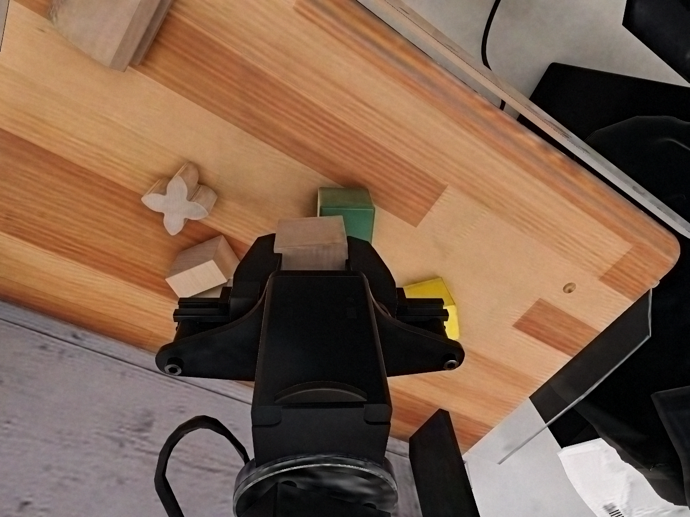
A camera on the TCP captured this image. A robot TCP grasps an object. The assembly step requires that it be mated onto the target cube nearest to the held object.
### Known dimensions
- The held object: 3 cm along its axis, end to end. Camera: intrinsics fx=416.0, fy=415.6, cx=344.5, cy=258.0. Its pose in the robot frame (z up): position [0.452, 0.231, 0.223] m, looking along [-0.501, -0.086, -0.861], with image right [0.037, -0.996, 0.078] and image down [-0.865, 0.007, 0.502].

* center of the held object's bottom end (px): (312, 244)
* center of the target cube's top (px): (346, 232)
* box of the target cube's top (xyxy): [317, 206, 376, 257]
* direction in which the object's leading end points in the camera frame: [-0.08, -0.48, 0.87]
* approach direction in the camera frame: [-0.08, -0.50, 0.86]
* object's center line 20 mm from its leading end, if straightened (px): (313, 265)
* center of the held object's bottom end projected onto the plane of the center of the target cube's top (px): (312, 228)
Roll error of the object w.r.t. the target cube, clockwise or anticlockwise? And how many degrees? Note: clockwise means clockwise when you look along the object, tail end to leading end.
anticlockwise, 6°
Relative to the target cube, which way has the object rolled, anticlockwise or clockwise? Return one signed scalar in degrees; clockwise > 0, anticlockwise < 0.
-6
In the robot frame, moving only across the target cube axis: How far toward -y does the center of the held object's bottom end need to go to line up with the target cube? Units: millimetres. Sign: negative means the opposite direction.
17.7
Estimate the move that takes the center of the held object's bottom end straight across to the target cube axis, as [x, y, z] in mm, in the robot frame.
[-2.7, -17.7, 0.0]
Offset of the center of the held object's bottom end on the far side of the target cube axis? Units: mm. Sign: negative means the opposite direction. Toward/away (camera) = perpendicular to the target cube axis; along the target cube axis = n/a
-4.7
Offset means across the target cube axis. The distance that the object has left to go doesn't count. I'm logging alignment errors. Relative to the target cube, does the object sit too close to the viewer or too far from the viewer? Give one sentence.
It sits too close to the viewer.
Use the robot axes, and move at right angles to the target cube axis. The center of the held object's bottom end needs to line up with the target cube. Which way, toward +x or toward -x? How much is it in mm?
-x, 2.7 mm
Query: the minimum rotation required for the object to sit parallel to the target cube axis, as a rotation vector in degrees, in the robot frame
[0, -1, 0]
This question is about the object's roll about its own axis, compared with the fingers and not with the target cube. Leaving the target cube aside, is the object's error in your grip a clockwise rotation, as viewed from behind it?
No
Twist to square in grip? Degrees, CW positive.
+5°
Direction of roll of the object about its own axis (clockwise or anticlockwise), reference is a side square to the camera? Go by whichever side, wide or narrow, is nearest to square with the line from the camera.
anticlockwise
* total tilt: 1°
